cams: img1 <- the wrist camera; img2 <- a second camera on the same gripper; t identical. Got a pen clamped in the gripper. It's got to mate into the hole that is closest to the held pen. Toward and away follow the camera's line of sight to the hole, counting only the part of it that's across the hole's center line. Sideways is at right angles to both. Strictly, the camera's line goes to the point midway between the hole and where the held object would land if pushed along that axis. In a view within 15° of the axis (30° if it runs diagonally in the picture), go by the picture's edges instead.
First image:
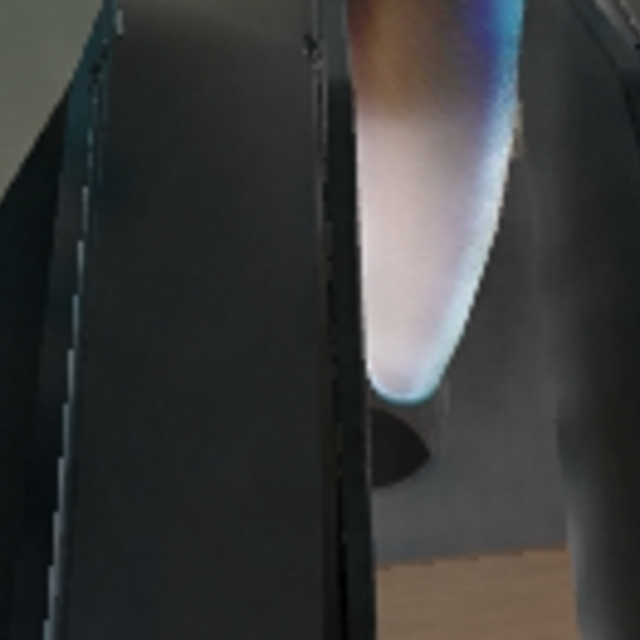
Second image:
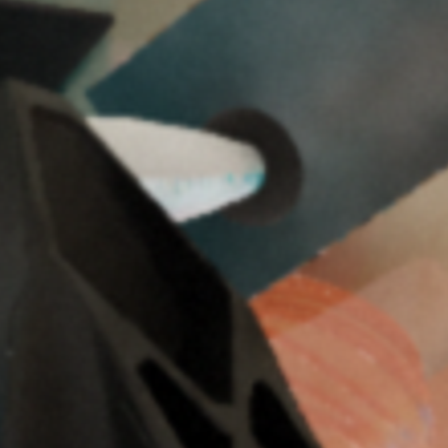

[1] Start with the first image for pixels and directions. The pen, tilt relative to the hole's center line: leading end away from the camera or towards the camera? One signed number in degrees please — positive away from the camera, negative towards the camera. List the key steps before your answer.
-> Leading end at (403, 378)
20 mm back along its center line: (418, 164)
If it were straight, that would be at (412, 253)
The difference has a component of 93.8 px away from the camera
At about 20.13 px/mm, that's 93.8 / 20.13 = 4.7 mm
Its tail end leans asin(4.7 / 20) = 14° that way, so its leading end points towards the camera
Answer: -14

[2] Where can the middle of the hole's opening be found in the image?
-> (361, 397)

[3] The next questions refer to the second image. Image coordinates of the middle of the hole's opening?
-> (247, 167)

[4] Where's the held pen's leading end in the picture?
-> (247, 168)

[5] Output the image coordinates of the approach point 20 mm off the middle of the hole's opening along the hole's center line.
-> (121, 237)

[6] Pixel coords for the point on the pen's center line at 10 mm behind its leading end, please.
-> (175, 173)

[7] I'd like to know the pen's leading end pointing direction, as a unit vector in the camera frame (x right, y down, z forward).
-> [0.57, 0.08, 0.82]

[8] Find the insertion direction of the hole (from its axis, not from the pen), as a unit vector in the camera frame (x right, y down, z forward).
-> [0.49, -0.14, 0.86]

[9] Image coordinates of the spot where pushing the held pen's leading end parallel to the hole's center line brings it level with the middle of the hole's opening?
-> (269, 156)

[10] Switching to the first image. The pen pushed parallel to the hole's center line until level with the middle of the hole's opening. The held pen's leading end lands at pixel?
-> (402, 399)

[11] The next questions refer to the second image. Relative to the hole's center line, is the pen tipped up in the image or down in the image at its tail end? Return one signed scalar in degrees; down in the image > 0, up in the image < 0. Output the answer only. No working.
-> -13

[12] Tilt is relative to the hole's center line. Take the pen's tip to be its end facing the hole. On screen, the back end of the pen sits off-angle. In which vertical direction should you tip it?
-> Down
